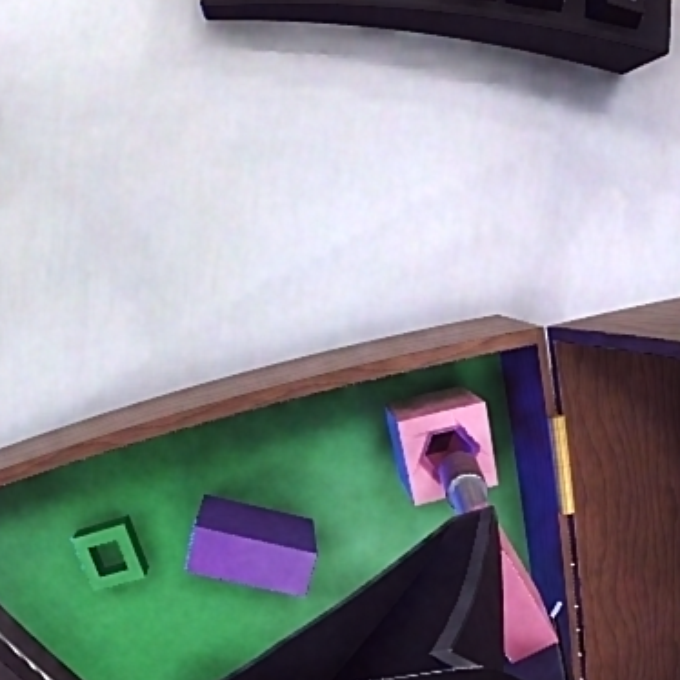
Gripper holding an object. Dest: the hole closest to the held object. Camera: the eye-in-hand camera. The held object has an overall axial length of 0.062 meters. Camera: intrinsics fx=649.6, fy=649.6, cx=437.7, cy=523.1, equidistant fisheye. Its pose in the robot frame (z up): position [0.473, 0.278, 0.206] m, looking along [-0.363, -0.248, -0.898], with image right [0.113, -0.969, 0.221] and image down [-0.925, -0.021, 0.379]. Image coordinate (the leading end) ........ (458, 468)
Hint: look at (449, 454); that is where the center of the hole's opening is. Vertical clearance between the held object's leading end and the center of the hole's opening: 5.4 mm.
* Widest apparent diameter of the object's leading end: 40 px
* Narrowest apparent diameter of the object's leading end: 35 px
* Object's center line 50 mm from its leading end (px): (496, 576)
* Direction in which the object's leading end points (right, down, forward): [-0.14, -0.54, 0.83]
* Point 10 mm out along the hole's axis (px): (458, 464)
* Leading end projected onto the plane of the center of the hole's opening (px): (454, 463)
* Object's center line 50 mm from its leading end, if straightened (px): (517, 539)
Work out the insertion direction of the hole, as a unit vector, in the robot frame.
[0.00, 0.00, -1.00]
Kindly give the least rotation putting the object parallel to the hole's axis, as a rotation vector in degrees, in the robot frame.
[3, 11, 0]
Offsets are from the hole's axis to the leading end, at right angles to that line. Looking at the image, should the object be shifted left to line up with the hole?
Yes
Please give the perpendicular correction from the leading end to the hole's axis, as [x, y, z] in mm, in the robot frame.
[2.6, 1.8, 0.0]
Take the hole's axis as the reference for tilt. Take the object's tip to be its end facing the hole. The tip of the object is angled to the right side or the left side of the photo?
It is angled to the right side.
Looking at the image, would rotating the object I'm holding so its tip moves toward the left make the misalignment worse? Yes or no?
No
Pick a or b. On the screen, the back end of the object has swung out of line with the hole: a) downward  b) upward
a
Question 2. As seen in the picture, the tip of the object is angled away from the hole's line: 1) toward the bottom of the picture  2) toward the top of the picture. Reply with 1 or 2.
2
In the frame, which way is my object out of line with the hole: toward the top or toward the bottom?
bottom
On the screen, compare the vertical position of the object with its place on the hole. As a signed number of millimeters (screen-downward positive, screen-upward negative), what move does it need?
-2.7 mm
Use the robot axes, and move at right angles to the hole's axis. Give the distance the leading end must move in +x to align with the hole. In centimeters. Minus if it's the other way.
0.26
